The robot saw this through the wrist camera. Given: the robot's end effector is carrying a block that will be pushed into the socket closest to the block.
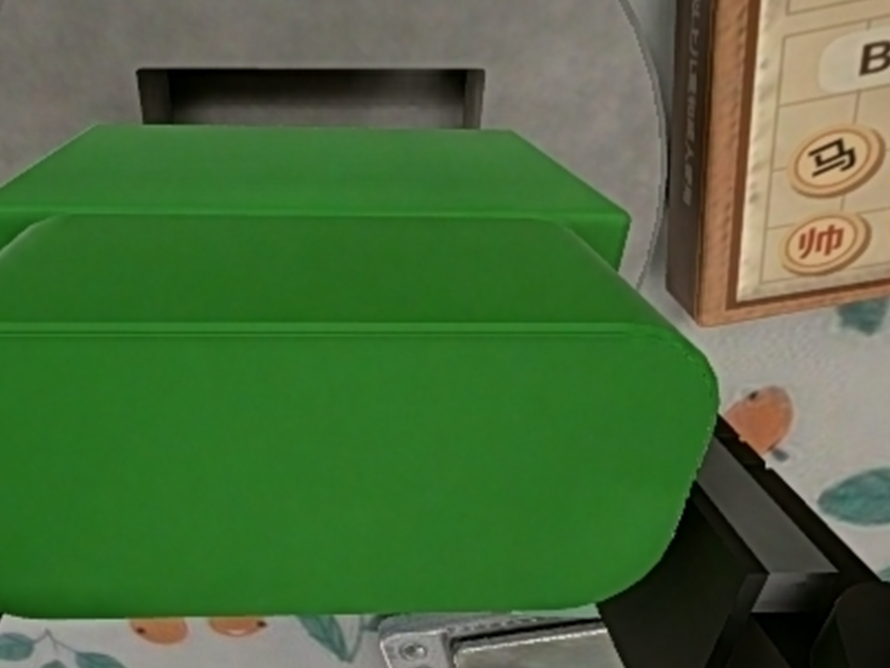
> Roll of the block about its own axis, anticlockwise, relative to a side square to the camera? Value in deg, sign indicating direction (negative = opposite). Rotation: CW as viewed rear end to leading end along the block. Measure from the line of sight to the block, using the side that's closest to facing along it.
0.2
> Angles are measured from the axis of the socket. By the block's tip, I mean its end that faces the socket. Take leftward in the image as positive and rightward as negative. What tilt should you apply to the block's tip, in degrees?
-3.8°
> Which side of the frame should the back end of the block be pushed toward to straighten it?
Left
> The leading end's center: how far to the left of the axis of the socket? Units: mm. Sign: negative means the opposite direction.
-1
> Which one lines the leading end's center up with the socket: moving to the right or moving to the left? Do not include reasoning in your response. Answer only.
left
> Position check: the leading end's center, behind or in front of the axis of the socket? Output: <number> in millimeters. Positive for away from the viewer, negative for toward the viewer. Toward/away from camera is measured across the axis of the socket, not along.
4
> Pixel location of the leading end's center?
[307, 317]
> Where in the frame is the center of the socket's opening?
[312, 236]
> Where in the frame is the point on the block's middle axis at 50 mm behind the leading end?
[305, 552]
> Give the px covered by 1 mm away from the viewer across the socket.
4.6
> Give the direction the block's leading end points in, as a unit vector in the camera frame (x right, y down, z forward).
[-0.04, -0.47, 0.88]
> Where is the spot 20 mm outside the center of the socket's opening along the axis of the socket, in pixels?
[306, 274]
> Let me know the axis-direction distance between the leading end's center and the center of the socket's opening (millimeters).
30 mm
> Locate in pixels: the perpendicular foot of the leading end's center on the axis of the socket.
[302, 297]
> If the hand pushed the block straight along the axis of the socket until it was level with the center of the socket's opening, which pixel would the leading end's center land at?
[316, 253]
